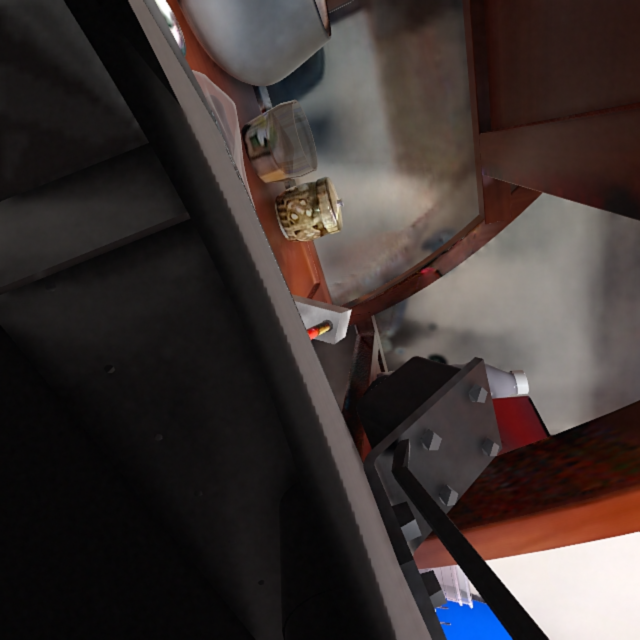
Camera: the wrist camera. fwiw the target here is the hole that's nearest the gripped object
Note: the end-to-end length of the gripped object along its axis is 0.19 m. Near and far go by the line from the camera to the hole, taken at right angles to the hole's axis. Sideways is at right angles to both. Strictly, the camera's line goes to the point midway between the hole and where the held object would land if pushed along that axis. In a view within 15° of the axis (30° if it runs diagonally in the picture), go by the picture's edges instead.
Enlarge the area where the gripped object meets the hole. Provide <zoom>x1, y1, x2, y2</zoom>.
<zoom>290, 270, 390, 370</zoom>
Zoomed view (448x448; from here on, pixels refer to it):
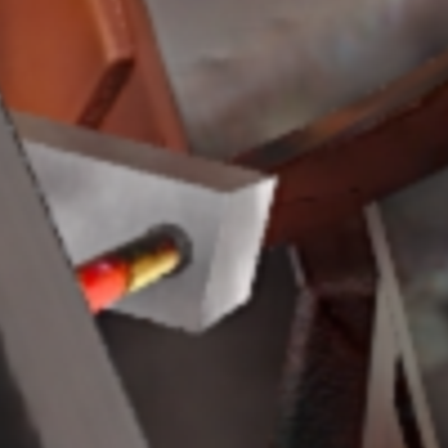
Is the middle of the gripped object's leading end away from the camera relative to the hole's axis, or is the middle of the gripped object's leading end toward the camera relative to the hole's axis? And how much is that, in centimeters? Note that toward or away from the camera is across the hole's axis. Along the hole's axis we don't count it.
toward, 0.4 cm
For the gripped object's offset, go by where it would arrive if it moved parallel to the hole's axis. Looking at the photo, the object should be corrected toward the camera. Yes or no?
No
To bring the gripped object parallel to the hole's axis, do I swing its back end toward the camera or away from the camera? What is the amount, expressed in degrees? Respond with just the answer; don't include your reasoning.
toward, 9°
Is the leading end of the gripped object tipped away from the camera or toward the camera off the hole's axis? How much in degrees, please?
toward, 9°
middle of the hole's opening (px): (166,249)
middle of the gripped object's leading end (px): (162,249)
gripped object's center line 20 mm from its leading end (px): (108,276)
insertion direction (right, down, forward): [0.30, -0.11, 0.95]
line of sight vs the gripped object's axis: 27°
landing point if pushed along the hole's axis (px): (187,238)
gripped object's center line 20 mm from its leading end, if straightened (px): (124,266)
